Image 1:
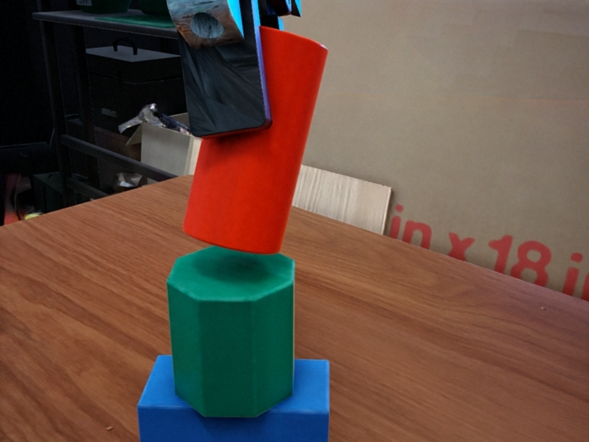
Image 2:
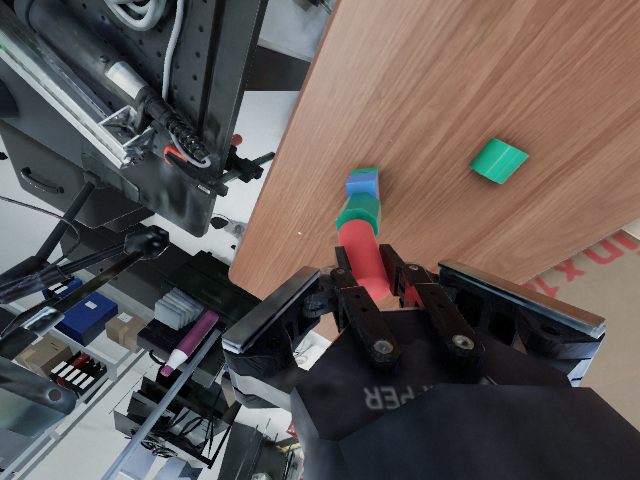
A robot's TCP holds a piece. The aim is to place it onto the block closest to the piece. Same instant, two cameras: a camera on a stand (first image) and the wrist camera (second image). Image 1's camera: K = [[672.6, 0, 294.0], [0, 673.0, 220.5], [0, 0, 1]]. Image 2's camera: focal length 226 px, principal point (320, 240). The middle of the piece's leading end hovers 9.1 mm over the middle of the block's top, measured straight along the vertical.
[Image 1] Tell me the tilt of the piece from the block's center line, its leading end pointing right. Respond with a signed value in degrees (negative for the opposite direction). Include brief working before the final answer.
Leading end at (231, 240)
50 mm back along its center line: (269, 74)
If it were straight, that would be at (225, 70)
The difference has a component of 45.9 px right
At about 3.58 px/mm, that's 45.9 / 3.58 = 12.8 mm
Its back end leans asin(12.8 / 50) = 15° that way, so its leading end points left
Answer: -15
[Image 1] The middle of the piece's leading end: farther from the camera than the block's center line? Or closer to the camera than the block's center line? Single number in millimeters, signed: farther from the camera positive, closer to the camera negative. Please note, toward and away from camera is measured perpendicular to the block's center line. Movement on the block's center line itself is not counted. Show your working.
Image 1: leading end at (231, 240), block at (232, 268)
Image 2: leading end at (355, 232), block at (356, 227)
Let g be the gap along the axis, d the offset away from image 1's camera, and s the offset to the right in image 1
s ≈ 0.0 mm
In image 1 it looks 8.3 mm out along the axis: 0.9 g + 0.43 d = 8.3
In image 2 it looks 0.3 mm across the axis (right is positive): 0.88 d + 0.48 s = 0.3
Solving: g = 9.1 mm, d = 0.3 mm
Answer: +0.3
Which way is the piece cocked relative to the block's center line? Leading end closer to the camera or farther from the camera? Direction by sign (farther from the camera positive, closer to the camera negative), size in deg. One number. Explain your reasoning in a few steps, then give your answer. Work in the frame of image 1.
If it were straight, the piece would be seen about 67° from end-on
It's seen about 80° from end-on
Its back end leans 80 - 67 = 13° farther from the camera, so its leading end points closer to the camera
Answer: -13
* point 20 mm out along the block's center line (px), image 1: (230, 206)
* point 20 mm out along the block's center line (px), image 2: (353, 239)
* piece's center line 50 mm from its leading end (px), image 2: (365, 278)
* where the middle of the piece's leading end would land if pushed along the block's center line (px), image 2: (356, 227)
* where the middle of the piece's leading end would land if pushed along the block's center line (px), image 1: (232, 268)
